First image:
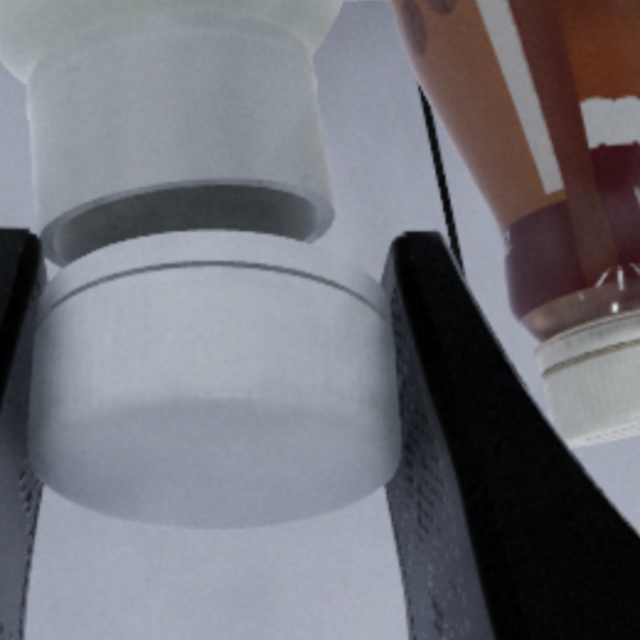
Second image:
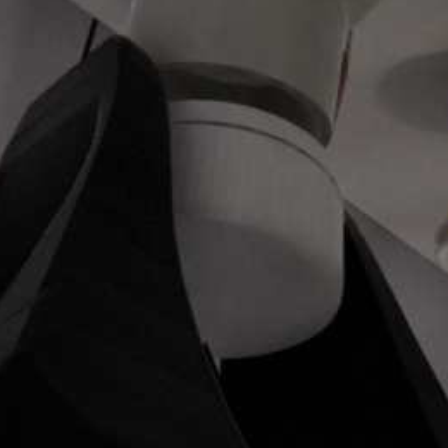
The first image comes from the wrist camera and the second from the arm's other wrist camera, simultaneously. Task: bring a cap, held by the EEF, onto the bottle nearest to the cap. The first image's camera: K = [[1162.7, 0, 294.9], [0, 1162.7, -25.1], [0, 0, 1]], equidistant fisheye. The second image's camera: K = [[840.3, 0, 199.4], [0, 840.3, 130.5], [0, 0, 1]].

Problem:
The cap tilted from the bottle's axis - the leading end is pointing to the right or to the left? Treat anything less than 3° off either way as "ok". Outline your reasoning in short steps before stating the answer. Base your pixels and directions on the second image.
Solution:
Leading end at (208, 191)
10 mm back along its center line: (202, 249)
If it were straight, that would be at (195, 256)
The difference has a component of 5.2 px to the right
At about 7.15 px/mm, that's 5.2 / 7.15 = 0.7 mm
Its tail end leans asin(0.7 / 10) = 4° that way, so its leading end points to the left
=> Left
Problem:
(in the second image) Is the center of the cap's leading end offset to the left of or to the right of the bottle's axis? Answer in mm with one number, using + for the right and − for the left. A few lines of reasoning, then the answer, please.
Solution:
Leading end at (208, 191), bottle at (219, 120)
Gap along the axis ≈ 10.6 mm
Pushed straight on, it lands at (220, 128)
Its miss has a component of 1.7 px to the right
Scale that way ≈ 6.65 px/mm
Offset = 1.7 / 6.65 = 0.3 mm
=> 0.3
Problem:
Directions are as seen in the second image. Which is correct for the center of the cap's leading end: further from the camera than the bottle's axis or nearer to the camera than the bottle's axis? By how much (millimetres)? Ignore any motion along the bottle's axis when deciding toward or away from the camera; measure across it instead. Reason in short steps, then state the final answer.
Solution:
The second image: leading end at (208, 191), bottle at (219, 120)
The first image: leading end at (213, 328), bottle at (187, 235)
Let g be the gap along the axis, d the offset away from the second image's camera, and s the offset to the right in the second image
s ≈ 0.3 mm
In the second image it looks 10.5 mm out along the axis: 0.9 g + 0.44 d = 10.5
In the first image it looks 1.7 mm across the axis (right is positive): 0.61 d + 0.79 s = 1.7
Solving: g = 10.5 mm, d = 2.4 mm
=> Further, 2.4 mm
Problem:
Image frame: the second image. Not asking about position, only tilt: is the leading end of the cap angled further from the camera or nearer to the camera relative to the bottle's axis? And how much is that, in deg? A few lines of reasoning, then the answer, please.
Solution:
If it were straight, the cap would be seen about 68° from end-on
It's seen about 53° from end-on
Its tail end leans 68 - 53 = 15° nearer to the camera, so its leading end points further from the camera
=> Further, 15°
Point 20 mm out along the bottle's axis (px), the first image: (208, 410)
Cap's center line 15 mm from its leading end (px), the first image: (214, 453)
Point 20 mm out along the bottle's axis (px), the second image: (195, 247)
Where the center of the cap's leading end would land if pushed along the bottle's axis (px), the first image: (202, 238)
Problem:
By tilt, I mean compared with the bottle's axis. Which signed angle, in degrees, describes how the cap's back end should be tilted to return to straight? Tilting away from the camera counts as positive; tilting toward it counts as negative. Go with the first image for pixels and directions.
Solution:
+15°
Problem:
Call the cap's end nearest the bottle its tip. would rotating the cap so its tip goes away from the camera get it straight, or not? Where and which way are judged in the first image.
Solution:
no
